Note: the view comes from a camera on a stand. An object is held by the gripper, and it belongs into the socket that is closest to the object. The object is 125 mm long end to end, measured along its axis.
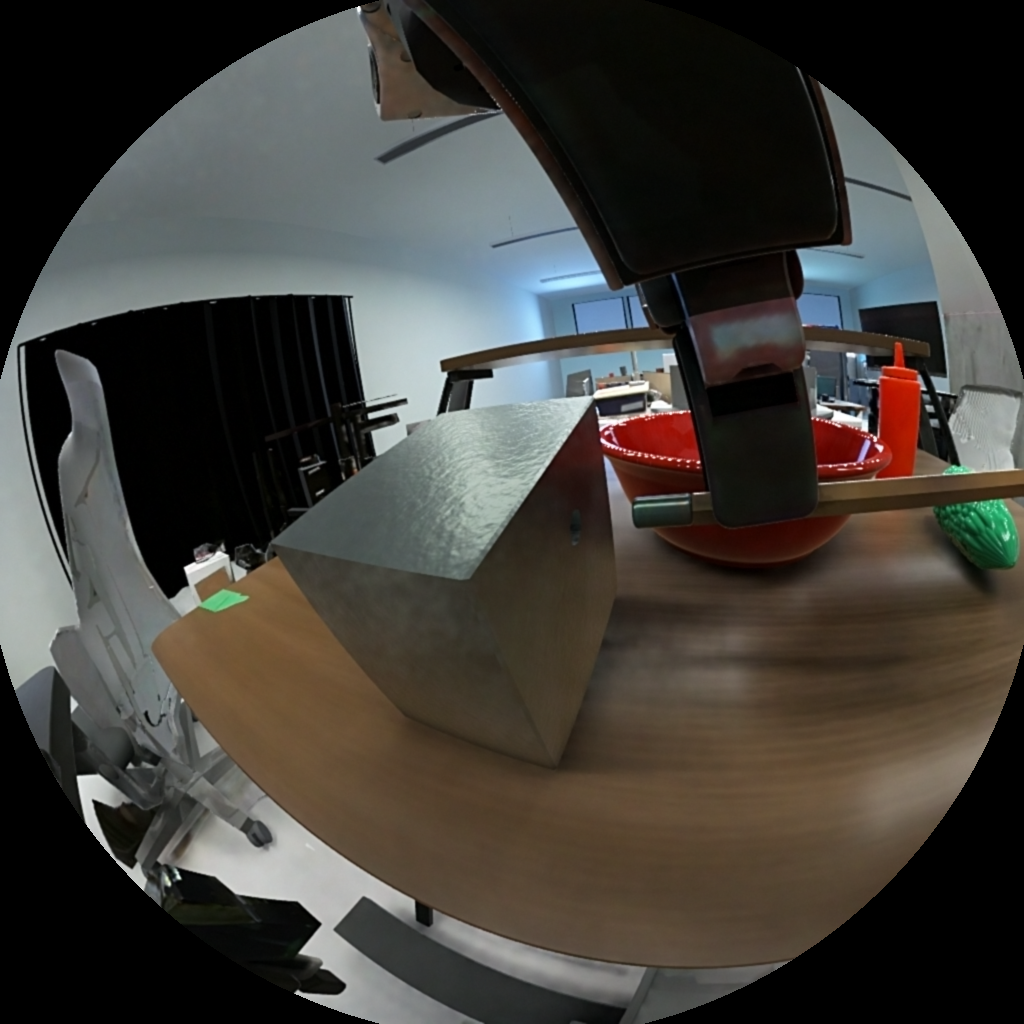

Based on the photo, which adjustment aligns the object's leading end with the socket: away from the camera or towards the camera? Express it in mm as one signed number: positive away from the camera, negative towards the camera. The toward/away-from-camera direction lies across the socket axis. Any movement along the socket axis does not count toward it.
-6.5
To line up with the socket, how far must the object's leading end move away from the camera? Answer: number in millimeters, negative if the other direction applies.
-6.5
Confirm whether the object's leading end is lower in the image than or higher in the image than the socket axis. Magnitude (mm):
higher, 3.4 mm
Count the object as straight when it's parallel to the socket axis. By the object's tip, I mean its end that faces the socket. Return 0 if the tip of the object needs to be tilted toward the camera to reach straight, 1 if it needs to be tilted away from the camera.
0
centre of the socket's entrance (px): (575, 527)
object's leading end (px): (633, 513)
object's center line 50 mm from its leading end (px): (853, 497)
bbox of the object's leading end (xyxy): [630, 497, 636, 528]
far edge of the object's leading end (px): (636, 513)
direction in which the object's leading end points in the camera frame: [-0.87, 0.07, 0.49]
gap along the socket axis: 11.2 mm
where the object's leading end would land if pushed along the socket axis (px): (584, 511)
